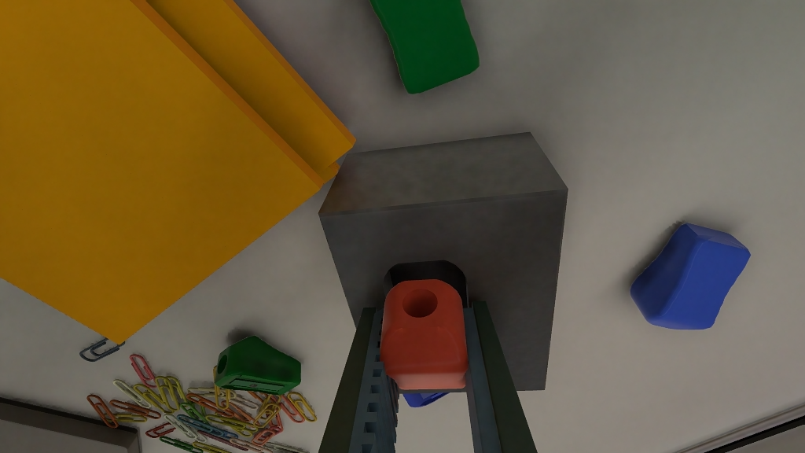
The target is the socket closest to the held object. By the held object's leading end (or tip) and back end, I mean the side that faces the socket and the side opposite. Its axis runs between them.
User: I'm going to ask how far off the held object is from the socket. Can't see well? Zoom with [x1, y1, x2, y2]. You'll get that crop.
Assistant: [320, 200, 520, 400]
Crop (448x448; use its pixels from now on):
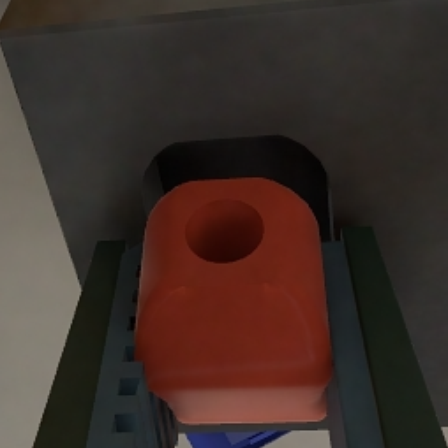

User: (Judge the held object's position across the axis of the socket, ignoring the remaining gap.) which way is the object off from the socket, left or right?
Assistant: left

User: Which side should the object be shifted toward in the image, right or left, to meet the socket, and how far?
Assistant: Right, 0.6 mm

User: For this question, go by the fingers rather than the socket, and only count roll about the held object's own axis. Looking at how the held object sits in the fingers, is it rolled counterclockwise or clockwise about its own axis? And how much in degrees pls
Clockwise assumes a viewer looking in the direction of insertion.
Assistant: 1° counterclockwise

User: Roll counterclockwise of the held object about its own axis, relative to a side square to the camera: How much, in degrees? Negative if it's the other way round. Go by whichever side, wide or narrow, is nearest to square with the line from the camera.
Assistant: 5

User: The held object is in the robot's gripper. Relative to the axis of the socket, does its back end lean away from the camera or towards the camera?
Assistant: away

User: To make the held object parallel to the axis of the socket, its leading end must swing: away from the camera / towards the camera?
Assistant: away

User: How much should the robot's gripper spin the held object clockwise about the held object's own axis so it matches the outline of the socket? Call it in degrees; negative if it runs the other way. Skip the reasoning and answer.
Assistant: -1

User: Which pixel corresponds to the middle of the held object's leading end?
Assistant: [239, 274]

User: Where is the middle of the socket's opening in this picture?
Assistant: [244, 254]

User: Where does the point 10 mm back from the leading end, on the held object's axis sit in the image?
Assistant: [239, 350]

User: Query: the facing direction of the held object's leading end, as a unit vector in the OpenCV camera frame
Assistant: [0.04, -0.64, 0.76]

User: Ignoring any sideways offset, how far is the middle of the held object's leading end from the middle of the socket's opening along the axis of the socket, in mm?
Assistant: 2.8 mm

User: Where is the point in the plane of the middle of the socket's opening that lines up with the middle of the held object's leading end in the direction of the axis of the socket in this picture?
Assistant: [239, 256]

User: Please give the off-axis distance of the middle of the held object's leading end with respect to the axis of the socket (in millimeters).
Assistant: 0.8
